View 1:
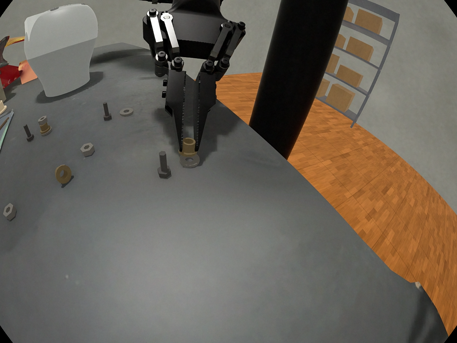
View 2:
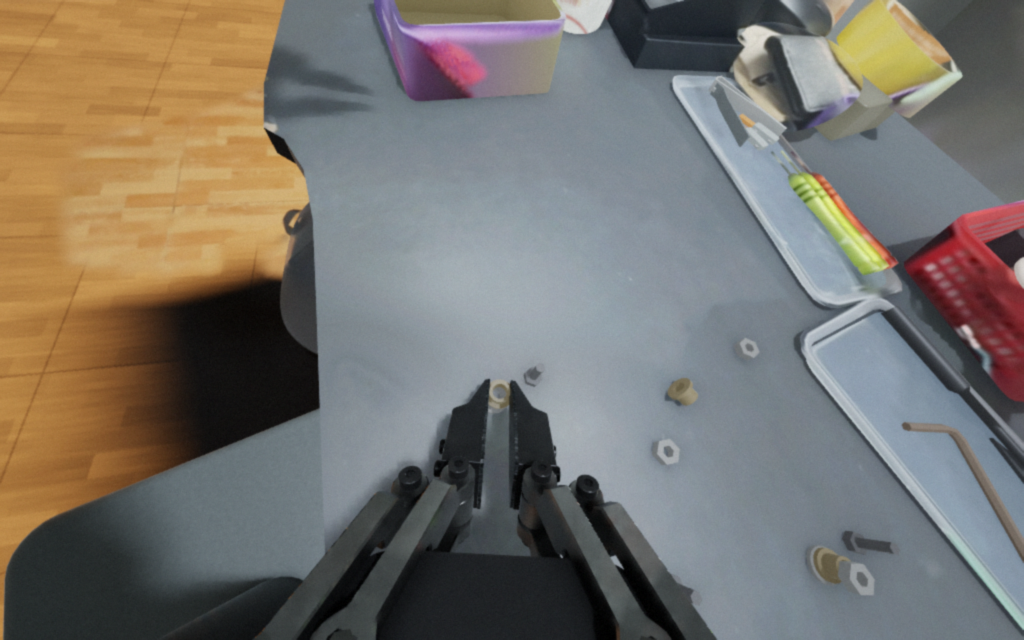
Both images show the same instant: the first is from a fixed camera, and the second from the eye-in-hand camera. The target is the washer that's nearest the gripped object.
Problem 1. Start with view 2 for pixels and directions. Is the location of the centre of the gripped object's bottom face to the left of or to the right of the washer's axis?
Right
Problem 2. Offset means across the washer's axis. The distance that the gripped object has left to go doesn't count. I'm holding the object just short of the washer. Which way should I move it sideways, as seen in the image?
Left.
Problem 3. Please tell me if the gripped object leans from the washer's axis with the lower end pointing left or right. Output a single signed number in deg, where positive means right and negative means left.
4
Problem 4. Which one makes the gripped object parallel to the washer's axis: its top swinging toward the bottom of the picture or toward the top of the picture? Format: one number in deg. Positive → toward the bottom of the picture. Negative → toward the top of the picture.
-4
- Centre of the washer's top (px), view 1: (189, 158)
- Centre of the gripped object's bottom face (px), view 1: (187, 151)
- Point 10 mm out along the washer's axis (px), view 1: (189, 148)
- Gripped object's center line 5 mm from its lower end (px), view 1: (188, 145)
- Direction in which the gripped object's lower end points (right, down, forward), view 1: [-0.22, 0.75, 0.62]
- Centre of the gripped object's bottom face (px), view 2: (499, 394)
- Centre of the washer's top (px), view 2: (494, 396)
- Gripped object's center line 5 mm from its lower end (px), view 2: (499, 392)
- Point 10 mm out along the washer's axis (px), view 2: (496, 392)
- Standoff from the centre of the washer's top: 7 mm
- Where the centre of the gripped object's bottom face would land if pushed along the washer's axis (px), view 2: (497, 397)
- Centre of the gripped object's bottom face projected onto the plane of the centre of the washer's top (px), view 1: (187, 158)
